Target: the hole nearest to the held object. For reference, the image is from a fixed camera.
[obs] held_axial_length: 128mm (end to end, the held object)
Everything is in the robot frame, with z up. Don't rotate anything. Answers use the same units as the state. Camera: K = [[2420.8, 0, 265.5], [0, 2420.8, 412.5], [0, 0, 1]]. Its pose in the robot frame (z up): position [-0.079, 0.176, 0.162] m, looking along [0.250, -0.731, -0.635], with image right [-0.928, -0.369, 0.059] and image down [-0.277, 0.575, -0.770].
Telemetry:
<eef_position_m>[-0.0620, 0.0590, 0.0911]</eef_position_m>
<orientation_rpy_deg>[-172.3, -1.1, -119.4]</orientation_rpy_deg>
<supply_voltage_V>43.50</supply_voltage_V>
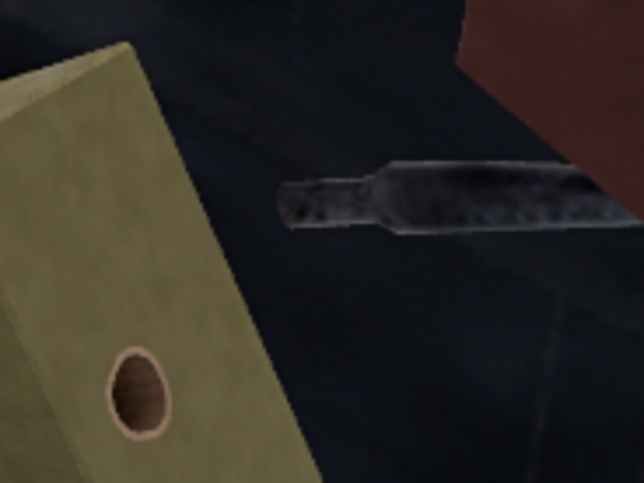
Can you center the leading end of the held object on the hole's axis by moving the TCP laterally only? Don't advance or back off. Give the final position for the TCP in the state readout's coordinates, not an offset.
[-0.0653, 0.0666, 0.0842]
